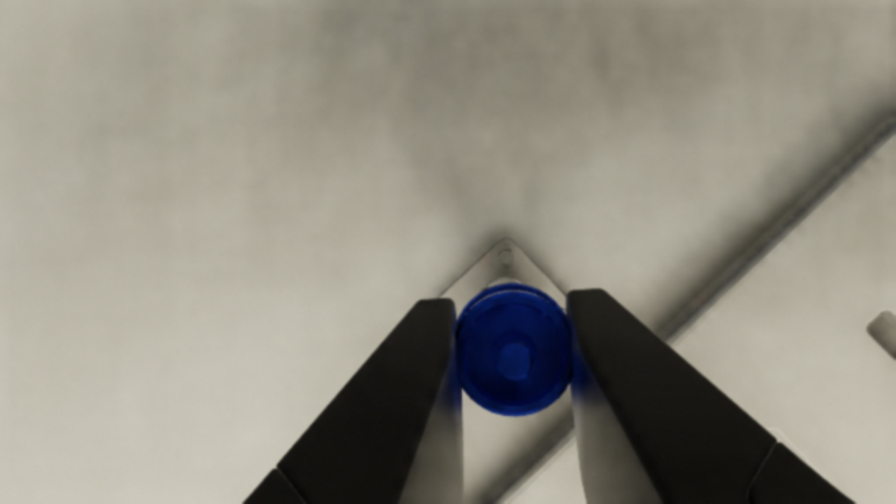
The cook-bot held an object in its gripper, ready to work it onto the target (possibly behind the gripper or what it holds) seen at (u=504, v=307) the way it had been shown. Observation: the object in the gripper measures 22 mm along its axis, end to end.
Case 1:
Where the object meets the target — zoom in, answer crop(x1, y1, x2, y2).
crop(420, 260, 630, 470)
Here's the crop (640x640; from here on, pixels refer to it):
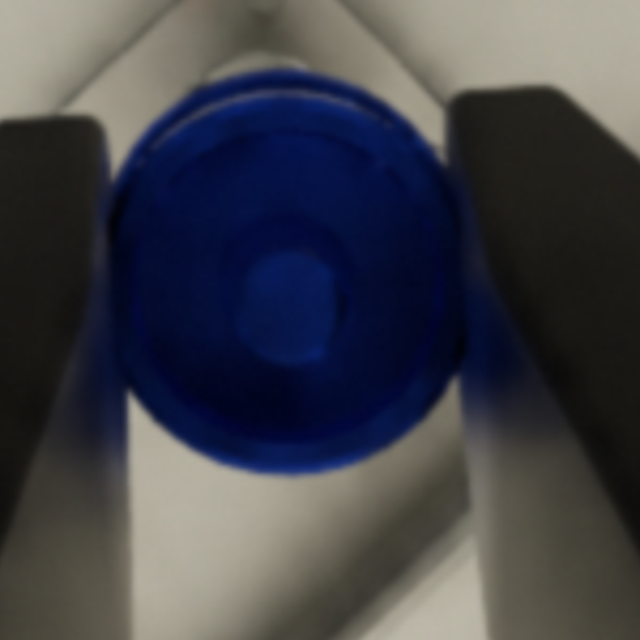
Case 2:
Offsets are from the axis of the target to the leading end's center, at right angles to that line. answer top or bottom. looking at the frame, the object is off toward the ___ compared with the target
bottom
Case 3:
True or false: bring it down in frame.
False
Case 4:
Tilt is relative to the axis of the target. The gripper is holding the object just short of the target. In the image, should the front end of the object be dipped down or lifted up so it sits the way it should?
down
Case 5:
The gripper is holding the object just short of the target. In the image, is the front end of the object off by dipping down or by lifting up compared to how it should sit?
up
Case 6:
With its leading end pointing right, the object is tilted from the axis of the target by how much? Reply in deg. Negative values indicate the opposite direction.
0
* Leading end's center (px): [281, 247]
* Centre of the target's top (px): [258, 142]
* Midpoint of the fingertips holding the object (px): [247, 225]
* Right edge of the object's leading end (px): [462, 247]
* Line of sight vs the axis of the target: 3 degrees
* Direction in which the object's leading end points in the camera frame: [0.06, 0.01, 1.00]
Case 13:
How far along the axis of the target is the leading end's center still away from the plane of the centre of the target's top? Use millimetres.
Can't tell exactly when looking along the axis: about 4 to 18 mm. A look from the side would settle it.
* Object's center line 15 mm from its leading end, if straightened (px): [286, 239]
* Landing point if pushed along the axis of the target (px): [277, 253]
